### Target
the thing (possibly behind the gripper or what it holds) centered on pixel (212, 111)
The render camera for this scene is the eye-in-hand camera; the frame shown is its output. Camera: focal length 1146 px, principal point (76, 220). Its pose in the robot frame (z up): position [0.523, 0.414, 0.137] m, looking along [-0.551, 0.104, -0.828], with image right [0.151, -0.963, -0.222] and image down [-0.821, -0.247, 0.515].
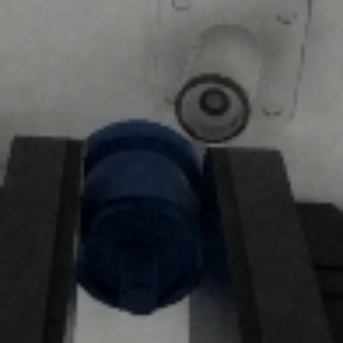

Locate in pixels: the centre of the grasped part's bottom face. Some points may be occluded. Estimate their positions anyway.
(135, 178)
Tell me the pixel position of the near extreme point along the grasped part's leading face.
(153, 119)
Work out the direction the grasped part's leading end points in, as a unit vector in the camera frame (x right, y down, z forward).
[0.04, -0.52, 0.85]
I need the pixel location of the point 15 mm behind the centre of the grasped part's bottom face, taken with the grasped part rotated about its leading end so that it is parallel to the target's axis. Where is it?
(107, 255)
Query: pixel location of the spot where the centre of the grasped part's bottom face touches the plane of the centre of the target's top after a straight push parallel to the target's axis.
(151, 137)
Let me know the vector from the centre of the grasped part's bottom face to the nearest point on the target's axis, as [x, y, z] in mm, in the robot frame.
[5.0, -6.0, 0.0]
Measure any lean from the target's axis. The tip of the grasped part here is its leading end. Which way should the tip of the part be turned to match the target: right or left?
Right
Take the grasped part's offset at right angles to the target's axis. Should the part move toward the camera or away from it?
toward
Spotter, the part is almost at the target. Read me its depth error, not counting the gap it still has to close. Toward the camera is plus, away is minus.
-5.4 mm
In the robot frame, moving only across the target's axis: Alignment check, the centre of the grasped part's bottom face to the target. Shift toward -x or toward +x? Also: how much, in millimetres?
5.0 mm +x
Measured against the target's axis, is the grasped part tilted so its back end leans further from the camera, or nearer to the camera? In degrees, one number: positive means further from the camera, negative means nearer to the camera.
-3
